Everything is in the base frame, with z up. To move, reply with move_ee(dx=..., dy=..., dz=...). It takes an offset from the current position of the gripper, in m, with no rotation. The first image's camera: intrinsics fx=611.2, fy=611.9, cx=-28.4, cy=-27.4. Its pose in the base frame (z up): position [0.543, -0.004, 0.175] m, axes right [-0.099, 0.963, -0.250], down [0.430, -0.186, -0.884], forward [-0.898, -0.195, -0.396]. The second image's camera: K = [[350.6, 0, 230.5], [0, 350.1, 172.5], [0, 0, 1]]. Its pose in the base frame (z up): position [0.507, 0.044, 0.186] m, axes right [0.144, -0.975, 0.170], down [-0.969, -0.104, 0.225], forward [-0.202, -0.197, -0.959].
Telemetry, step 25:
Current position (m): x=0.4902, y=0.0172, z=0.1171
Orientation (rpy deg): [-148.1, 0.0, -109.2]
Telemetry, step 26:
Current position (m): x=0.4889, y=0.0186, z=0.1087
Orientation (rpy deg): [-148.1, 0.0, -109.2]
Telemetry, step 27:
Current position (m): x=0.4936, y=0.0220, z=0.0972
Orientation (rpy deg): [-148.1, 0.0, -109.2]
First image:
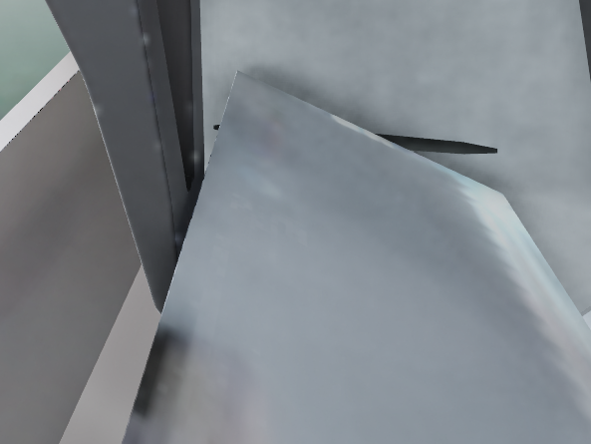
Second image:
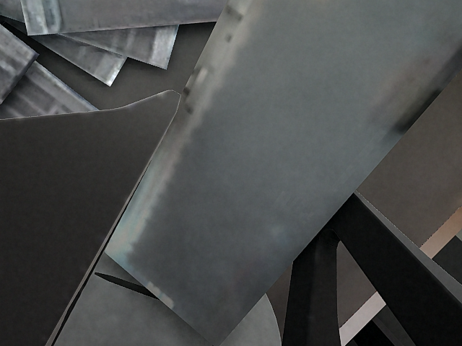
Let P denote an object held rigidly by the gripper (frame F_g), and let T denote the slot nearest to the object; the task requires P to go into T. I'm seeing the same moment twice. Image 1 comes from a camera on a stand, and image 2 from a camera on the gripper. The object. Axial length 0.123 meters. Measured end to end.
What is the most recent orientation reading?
[-148.1, 0.0, -109.2]

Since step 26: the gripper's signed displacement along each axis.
x=0.0047, y=0.0034, z=-0.0115

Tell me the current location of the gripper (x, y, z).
x=0.4936, y=0.0220, z=0.0972

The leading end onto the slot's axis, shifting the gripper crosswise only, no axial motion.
move_ee(dx=0.0001, dy=-0.0031, dz=-0.0033)
